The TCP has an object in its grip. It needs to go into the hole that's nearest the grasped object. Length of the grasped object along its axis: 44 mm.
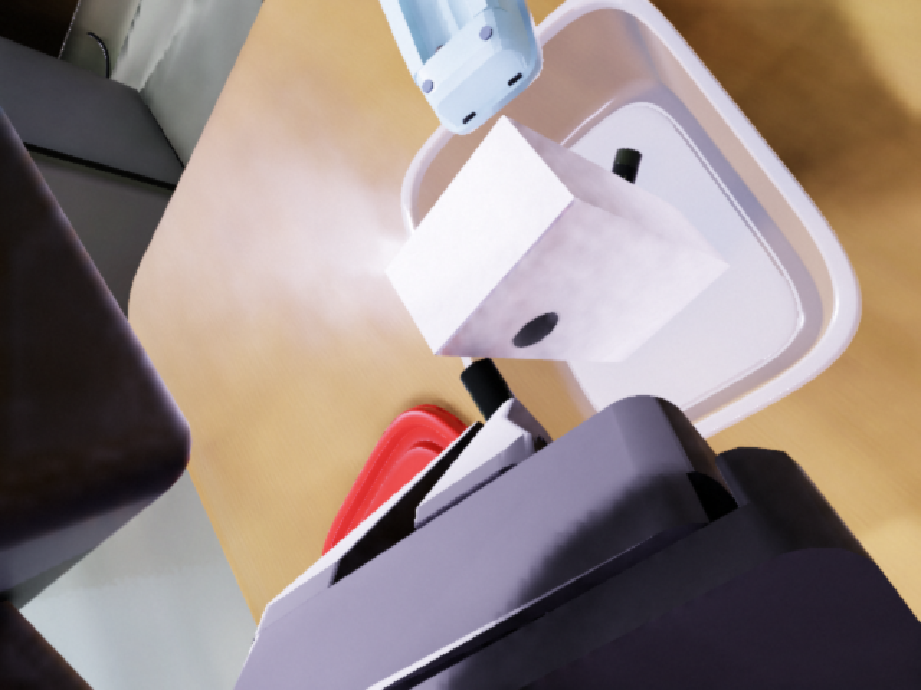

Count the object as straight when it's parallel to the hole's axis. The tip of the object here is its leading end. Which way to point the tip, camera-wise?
Away from the camera.
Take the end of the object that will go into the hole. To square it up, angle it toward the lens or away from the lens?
Away from the lens
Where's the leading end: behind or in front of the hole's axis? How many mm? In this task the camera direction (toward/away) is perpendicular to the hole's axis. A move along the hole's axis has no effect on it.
7.4 mm in front
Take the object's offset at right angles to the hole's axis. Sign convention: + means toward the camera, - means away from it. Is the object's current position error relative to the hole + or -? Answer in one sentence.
The error is +.
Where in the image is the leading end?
(472, 364)
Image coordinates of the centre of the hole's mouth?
(535, 330)
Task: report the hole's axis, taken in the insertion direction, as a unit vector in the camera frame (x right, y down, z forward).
[-0.48, -0.76, 0.45]
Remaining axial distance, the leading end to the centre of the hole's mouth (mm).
1.1 mm
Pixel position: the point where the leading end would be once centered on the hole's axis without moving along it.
(537, 333)
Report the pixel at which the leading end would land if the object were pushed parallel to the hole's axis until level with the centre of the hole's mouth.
(470, 361)
